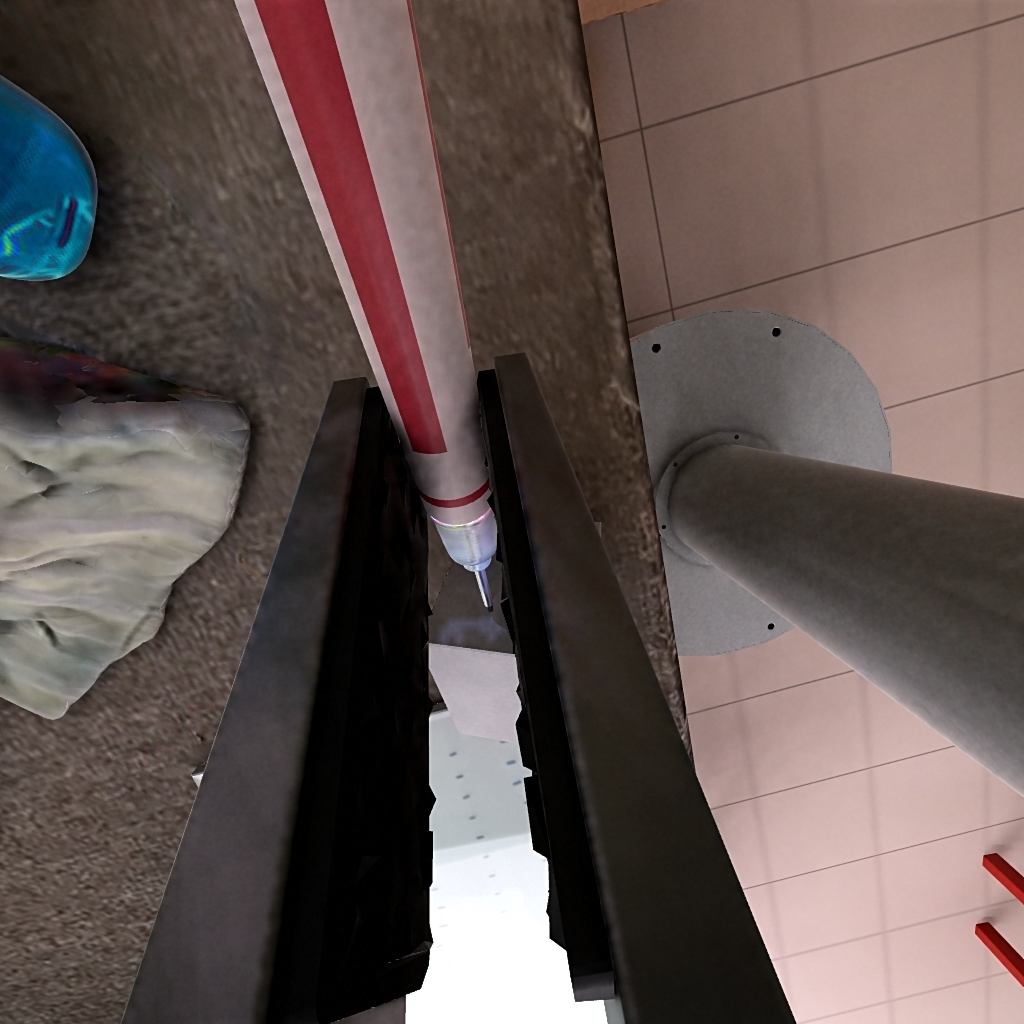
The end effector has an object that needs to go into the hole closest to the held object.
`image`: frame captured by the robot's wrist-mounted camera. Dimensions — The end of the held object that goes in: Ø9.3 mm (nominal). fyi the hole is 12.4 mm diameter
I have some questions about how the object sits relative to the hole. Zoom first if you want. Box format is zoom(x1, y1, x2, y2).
zoom(340, 450, 590, 700)
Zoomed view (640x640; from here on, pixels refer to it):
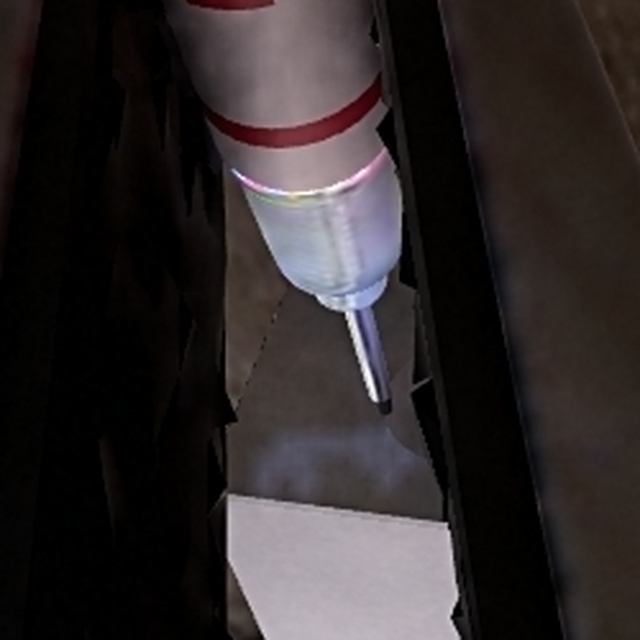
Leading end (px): [385, 410]
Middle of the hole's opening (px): [454, 400]
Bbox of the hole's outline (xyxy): [384, 344, 525, 461]
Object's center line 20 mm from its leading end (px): [349, 276]
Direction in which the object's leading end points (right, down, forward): [0.09, 0.63, 0.77]
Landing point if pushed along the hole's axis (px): [395, 449]
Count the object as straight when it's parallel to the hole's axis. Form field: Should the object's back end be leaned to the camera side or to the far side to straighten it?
The back end should be leaned 10° to the far side.
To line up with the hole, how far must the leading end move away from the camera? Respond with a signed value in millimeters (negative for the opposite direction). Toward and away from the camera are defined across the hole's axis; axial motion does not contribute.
3.6
